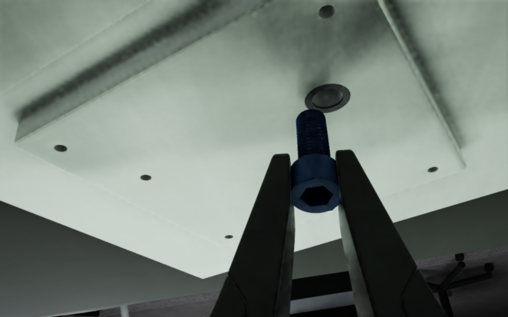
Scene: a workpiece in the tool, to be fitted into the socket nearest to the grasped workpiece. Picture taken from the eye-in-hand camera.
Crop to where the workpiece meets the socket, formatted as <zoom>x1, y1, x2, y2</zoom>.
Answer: <zoom>210, 50, 410, 250</zoom>
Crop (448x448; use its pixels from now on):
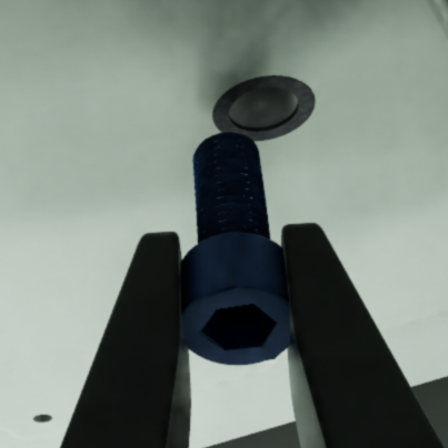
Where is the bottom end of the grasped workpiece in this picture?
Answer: (226, 156)
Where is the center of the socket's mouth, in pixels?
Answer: (263, 109)
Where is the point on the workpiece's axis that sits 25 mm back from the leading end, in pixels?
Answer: (235, 300)
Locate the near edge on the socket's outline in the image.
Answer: (260, 88)
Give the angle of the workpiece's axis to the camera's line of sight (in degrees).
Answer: 39 degrees
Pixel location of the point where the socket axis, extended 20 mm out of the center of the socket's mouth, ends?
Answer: (289, 242)
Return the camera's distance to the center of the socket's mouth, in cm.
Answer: 14.2 cm
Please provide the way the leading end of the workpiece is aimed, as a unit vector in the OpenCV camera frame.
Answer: [0.05, -0.68, 0.73]
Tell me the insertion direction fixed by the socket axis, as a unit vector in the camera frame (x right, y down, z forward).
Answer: [-0.07, -0.84, 0.53]
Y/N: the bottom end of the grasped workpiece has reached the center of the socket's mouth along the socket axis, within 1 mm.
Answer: no
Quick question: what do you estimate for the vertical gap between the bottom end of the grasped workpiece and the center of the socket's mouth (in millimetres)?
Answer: 6 mm
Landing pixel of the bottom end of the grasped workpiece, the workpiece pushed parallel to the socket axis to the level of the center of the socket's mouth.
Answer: (219, 117)
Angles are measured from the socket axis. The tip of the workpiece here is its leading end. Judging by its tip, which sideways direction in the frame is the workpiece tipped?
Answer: Right
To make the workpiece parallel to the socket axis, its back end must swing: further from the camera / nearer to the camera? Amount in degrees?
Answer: further, 16 degrees
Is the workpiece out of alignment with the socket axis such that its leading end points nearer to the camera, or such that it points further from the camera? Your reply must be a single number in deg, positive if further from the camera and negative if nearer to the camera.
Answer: 16
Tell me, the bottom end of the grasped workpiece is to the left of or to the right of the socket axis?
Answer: left
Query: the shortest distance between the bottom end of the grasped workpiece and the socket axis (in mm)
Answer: 6 mm
